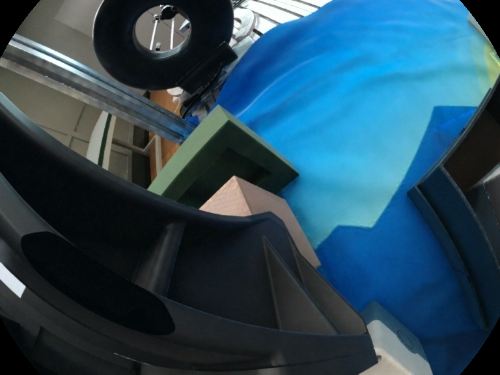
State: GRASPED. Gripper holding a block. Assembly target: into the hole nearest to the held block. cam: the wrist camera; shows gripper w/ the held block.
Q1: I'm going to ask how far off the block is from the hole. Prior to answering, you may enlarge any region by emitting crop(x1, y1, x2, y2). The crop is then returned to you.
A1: crop(160, 80, 340, 260)
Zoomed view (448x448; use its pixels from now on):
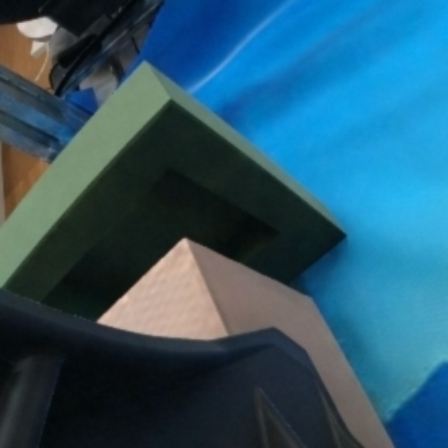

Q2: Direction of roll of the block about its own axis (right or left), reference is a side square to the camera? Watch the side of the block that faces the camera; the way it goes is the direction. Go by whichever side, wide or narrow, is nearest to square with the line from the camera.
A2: left

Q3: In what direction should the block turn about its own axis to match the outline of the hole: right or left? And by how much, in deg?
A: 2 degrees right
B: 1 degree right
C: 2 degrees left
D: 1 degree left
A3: A

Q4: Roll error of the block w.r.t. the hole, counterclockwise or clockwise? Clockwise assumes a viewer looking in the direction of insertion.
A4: counterclockwise

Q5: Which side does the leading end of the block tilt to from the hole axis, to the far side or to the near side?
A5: far side

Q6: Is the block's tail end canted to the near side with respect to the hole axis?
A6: yes

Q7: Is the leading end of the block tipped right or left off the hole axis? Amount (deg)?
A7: 4 degrees right

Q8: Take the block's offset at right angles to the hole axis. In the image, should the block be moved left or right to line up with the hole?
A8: Right

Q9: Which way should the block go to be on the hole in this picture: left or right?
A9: right

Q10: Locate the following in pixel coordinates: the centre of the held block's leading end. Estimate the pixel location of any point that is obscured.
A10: (186, 332)

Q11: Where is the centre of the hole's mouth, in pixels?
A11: (167, 266)

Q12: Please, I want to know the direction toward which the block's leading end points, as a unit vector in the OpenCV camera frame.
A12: [-0.36, -0.74, 0.57]

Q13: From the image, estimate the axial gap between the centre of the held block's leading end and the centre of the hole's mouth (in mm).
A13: 23.1

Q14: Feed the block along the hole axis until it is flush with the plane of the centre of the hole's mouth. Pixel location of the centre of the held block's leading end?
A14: (157, 271)

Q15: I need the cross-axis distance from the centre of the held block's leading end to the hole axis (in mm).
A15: 3.4
